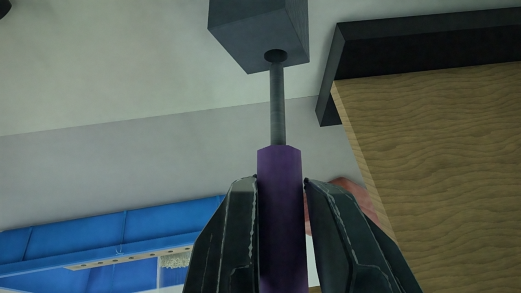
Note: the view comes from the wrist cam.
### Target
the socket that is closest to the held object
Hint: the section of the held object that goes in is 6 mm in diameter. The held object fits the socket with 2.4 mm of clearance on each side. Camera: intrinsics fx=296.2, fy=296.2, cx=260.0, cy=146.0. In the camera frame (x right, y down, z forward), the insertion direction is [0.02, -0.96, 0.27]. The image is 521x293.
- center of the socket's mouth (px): (275, 56)
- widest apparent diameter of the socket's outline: 25 px
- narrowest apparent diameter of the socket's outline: 14 px
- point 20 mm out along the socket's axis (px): (275, 98)
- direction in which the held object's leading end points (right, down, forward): [0.00, -0.92, 0.40]
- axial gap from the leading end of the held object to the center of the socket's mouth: 3 mm
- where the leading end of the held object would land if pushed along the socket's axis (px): (276, 56)

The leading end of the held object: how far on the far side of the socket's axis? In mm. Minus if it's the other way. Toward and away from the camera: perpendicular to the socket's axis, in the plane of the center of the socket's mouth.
0

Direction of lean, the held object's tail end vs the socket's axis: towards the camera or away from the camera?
towards

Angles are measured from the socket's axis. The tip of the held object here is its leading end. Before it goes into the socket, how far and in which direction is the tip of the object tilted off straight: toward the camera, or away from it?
8° away from the camera

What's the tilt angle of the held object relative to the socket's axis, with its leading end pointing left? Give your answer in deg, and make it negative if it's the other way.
1
